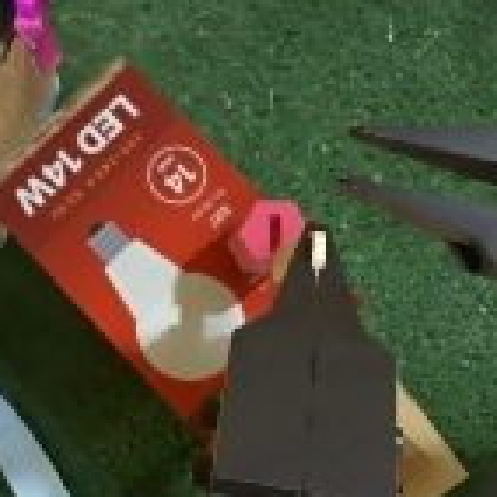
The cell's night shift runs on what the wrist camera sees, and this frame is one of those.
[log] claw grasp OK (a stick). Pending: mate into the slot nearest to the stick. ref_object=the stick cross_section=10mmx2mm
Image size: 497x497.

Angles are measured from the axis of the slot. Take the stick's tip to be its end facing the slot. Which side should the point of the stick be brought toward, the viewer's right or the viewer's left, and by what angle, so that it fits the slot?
The viewer's left, 5°
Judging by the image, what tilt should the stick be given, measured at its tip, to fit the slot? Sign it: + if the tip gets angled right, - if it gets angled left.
-5°
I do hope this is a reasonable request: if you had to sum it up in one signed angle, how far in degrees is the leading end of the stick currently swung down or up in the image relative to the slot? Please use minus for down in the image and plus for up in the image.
+3°
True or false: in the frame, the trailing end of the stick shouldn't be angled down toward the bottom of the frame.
True
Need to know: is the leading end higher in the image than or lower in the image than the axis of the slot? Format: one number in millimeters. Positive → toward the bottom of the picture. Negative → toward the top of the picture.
9.9
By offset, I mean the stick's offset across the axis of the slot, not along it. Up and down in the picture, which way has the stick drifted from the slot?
Down
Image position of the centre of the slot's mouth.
[275, 233]
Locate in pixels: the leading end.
[276, 265]
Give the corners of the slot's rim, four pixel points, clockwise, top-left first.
[268, 214], [280, 214], [281, 251], [269, 252]
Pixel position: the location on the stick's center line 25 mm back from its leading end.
[281, 264]
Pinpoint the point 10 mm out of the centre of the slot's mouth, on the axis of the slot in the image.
[279, 229]
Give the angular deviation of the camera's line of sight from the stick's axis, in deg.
3
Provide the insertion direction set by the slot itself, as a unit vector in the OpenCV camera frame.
[-0.05, 0.01, 1.00]
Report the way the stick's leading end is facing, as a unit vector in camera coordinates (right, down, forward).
[0.04, -0.04, 1.00]
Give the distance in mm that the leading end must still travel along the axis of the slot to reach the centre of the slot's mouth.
Can't tell exactly when looking along the axis: roughly 0 to 24 mm. A side view would settle it.
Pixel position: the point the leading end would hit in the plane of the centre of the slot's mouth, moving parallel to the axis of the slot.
[275, 265]
